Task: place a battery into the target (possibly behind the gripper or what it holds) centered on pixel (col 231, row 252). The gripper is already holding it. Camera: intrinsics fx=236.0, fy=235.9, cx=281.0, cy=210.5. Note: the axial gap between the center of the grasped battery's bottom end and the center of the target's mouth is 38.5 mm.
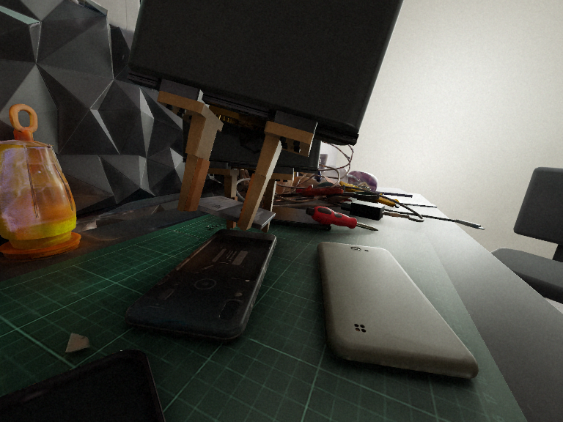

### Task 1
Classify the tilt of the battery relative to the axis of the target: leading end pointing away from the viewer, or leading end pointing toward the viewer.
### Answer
toward
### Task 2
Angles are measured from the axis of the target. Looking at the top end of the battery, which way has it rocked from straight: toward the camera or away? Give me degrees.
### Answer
Away from the camera, 4°
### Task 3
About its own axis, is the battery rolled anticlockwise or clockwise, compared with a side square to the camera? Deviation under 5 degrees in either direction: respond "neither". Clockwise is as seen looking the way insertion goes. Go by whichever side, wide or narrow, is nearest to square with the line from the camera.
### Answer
clockwise
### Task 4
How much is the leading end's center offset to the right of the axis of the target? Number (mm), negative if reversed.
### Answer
+3.1
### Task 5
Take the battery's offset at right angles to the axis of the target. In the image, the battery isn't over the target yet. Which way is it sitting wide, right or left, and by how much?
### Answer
Right, 3.1 mm
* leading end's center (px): (236, 211)
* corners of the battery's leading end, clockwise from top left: (181, 204), (220, 198), (274, 216), (260, 230)
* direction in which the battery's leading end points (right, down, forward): [-0.29, 0.95, 0.13]
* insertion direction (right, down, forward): [-0.08, 0.96, 0.25]
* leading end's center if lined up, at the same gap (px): (232, 211)
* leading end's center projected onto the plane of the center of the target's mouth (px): (235, 252)
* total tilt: 14 degrees
